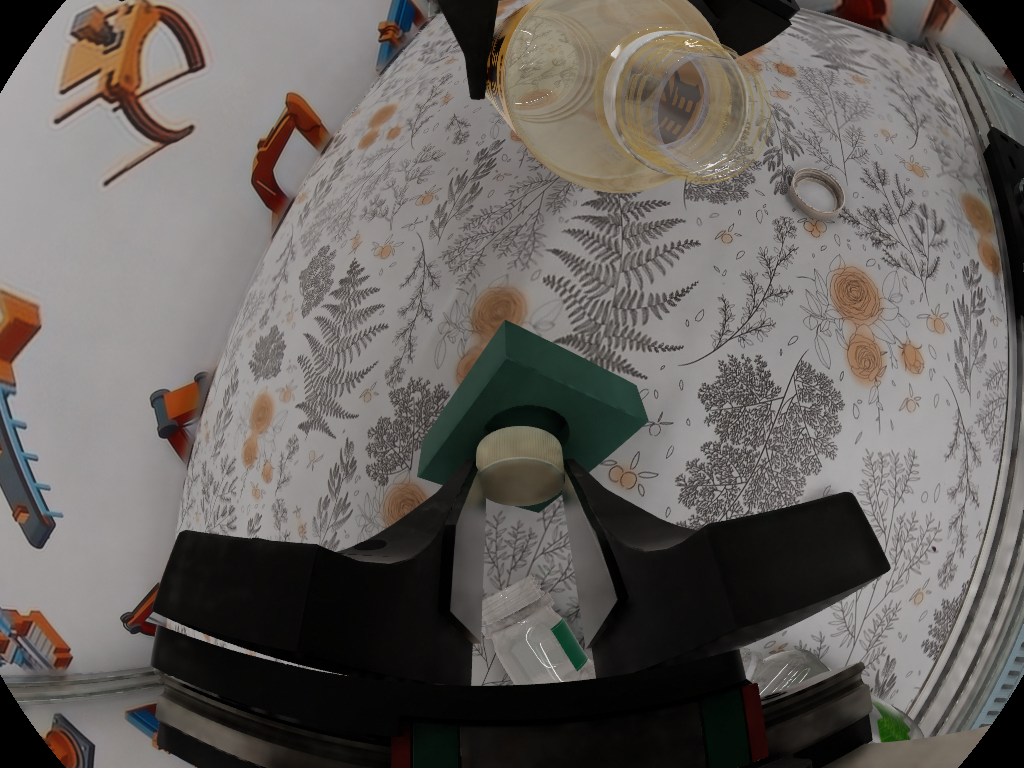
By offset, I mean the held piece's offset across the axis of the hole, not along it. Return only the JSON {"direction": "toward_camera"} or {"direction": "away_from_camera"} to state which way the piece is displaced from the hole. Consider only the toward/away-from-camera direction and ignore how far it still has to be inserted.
{"direction": "away_from_camera"}
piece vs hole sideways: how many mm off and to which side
2.9 mm, left
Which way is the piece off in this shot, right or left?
It's off to the left.
